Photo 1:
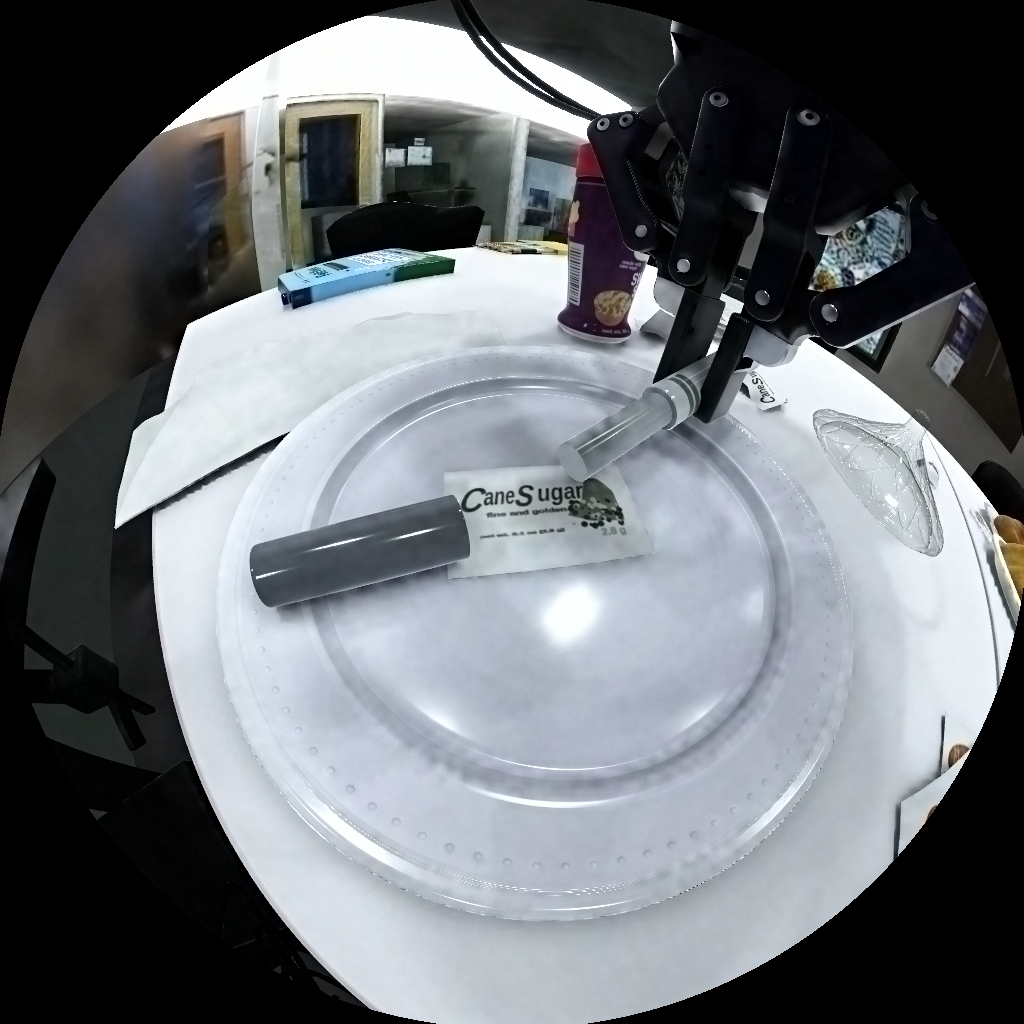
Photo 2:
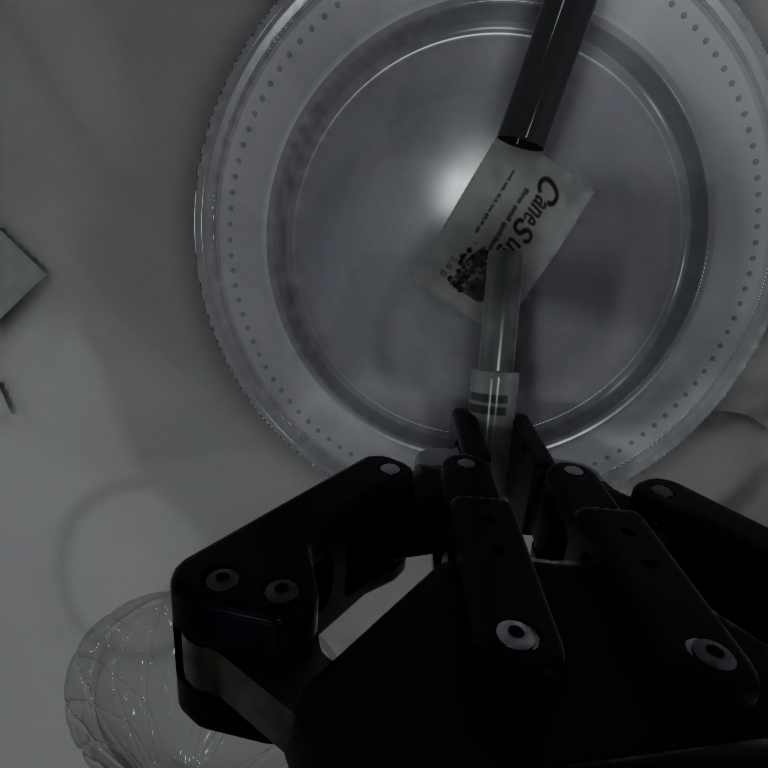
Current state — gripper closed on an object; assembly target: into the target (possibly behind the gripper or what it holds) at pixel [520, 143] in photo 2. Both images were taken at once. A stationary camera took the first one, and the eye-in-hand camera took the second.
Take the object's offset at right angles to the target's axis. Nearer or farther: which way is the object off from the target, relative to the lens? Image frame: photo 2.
Nearer
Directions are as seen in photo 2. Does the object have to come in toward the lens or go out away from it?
out
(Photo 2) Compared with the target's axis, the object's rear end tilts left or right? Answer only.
Right
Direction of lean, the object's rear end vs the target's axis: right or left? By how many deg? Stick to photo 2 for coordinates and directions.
Right, 15 degrees
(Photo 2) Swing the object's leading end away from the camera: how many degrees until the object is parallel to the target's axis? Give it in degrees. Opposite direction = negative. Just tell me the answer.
-10
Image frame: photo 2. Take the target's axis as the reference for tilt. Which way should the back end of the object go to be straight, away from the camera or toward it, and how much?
Away from the camera, 10 degrees.
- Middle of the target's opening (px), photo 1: (459,526)
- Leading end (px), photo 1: (571,462)
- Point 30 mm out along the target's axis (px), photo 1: (575,497)
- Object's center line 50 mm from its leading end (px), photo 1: (682,394)
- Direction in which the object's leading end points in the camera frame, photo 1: [-0.80, 0.52, -0.29]
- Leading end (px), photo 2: (506,253)
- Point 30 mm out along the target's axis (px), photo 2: (485,243)
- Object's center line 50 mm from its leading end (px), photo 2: (491,415)
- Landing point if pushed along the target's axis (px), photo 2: (544,146)
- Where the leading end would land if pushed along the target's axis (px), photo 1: (451,488)
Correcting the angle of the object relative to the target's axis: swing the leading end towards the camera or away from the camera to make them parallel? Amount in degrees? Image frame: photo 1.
Towards, 1 degree
